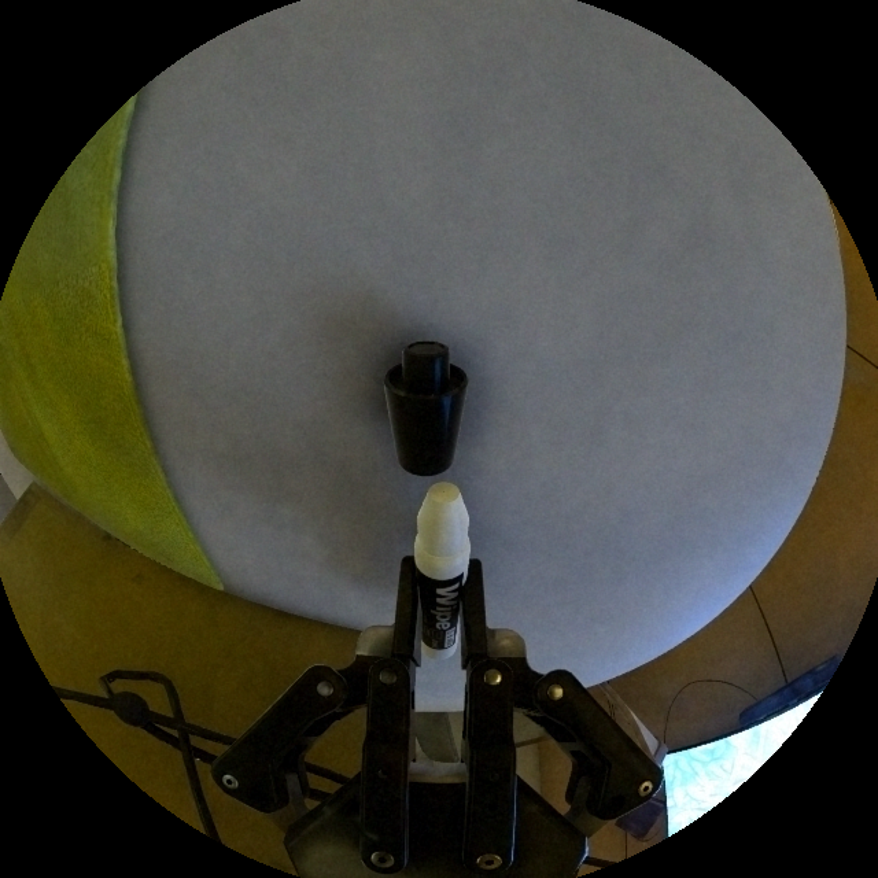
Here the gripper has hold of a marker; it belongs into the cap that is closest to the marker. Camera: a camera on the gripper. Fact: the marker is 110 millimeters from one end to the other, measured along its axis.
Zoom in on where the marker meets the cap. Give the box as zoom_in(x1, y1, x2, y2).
zoom_in(370, 400, 600, 630)
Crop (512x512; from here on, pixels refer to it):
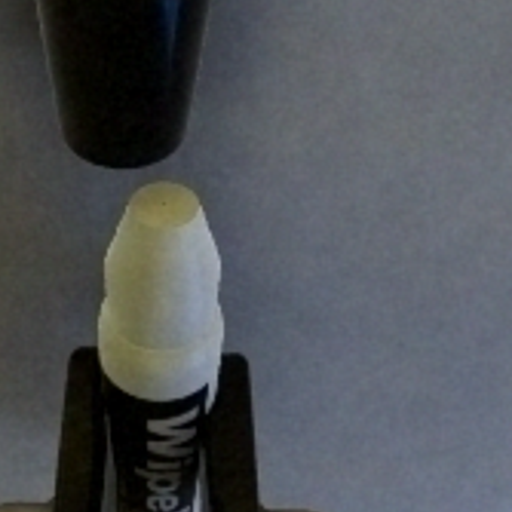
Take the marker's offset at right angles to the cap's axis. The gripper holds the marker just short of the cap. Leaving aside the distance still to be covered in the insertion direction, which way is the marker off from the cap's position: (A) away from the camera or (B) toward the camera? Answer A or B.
B
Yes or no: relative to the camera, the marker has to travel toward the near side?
No
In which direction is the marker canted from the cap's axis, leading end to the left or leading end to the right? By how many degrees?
left, 1°
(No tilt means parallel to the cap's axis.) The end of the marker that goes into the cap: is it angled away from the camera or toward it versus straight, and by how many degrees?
Away from the camera, 5°
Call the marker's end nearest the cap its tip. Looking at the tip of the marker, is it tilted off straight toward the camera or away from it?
Away
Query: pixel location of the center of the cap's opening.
(123, 123)
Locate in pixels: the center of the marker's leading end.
(164, 204)
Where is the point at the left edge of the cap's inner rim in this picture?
(61, 121)
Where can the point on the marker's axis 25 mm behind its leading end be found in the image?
(160, 335)
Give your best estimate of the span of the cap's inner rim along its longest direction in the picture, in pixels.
123 px
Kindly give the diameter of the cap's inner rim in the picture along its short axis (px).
81 px
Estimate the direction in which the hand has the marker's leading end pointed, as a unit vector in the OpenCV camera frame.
[0.01, -0.84, -0.54]
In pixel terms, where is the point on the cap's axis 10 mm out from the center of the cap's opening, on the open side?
(123, 183)
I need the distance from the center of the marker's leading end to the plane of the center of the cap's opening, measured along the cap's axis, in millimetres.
5.0 mm
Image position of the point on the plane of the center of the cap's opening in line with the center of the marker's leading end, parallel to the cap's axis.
(166, 173)
